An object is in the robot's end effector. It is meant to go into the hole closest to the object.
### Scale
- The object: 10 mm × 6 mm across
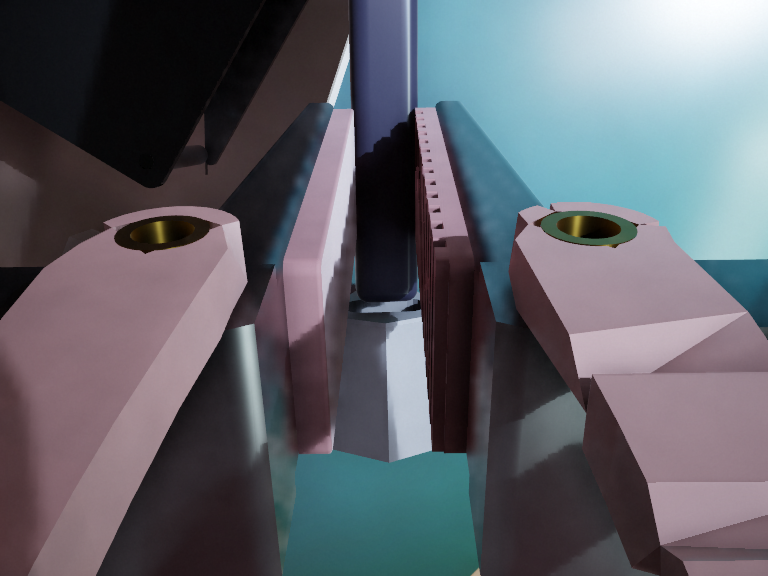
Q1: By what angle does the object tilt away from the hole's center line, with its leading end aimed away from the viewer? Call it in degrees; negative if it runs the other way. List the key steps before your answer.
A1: If it were straight, the object would be seen about 77° from end-on
It's seen about 72° from end-on
Its rear end leans 77 - 72 = 5° toward the viewer, so its leading end points away from the viewer
Answer: 5
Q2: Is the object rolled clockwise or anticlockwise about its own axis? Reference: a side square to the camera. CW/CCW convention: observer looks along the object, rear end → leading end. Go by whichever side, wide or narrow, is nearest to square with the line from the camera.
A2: anticlockwise
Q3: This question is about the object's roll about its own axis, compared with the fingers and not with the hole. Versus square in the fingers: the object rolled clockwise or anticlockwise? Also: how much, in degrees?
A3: 7° anticlockwise
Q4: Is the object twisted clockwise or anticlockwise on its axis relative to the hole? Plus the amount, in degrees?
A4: 5° anticlockwise
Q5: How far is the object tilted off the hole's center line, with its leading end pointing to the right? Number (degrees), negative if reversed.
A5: -1
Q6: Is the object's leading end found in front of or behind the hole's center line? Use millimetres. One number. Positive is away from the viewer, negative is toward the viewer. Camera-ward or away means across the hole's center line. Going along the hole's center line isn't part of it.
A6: -2.3
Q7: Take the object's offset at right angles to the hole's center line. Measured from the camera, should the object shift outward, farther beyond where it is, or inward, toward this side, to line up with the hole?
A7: Outward
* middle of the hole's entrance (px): [385, 305]
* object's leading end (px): [386, 299]
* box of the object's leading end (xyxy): [356, 293, 416, 305]
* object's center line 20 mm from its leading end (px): [385, 177]
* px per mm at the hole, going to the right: 6.0
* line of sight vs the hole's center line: 76°
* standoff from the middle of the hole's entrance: 1.6 mm
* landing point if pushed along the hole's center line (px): [386, 308]
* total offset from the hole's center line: 2.4 mm
